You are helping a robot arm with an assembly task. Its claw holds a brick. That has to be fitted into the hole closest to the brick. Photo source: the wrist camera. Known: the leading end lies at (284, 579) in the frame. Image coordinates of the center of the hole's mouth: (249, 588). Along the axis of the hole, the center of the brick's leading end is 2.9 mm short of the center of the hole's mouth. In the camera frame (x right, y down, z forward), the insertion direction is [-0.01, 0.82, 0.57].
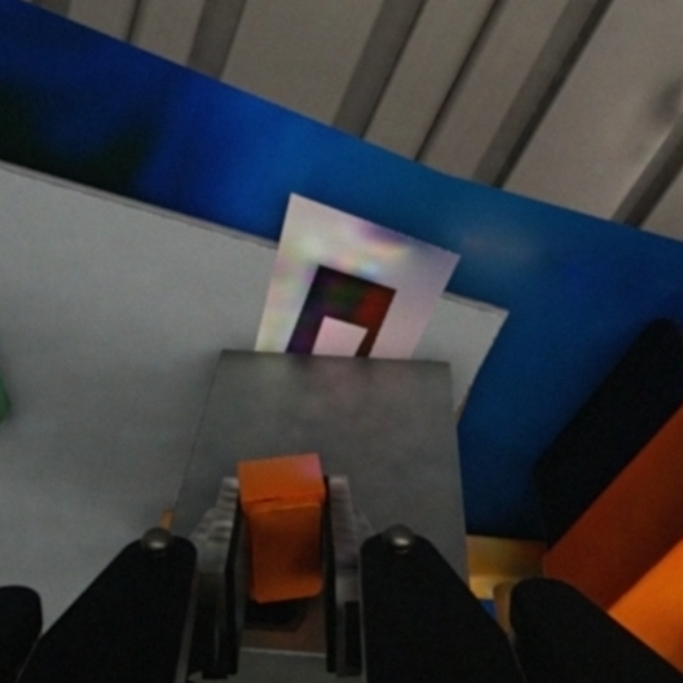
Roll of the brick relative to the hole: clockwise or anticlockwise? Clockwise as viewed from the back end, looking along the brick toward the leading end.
anticlockwise
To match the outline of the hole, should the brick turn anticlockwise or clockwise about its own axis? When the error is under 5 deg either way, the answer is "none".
clockwise
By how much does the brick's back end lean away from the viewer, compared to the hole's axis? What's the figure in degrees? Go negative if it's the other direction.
-4
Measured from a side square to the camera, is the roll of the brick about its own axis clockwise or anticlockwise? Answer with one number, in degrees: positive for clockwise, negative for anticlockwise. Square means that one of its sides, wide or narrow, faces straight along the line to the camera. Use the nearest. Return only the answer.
-6
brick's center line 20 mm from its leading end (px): (282, 519)
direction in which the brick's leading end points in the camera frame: [-0.01, 0.78, 0.62]
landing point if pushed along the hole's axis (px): (284, 588)
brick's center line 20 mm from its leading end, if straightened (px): (283, 514)
